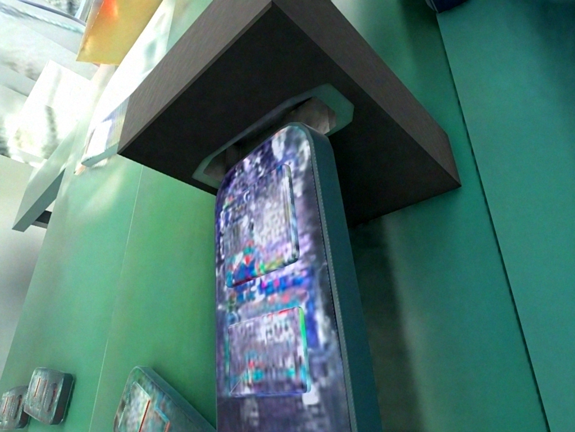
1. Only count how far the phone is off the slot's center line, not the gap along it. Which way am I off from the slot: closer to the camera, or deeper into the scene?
Closer to the camera.

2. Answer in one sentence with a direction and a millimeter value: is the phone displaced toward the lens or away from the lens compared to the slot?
It is displaced 0.9 mm toward the lens.

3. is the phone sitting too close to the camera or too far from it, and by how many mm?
too close to the camera, 0.9 mm

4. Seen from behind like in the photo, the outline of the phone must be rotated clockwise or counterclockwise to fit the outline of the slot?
clockwise

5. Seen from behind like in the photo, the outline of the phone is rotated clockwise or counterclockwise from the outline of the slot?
counterclockwise

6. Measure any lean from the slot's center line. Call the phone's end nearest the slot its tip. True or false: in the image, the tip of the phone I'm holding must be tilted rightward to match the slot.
True

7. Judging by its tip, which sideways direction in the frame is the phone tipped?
Left

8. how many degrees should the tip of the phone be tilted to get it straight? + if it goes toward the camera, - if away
-3°
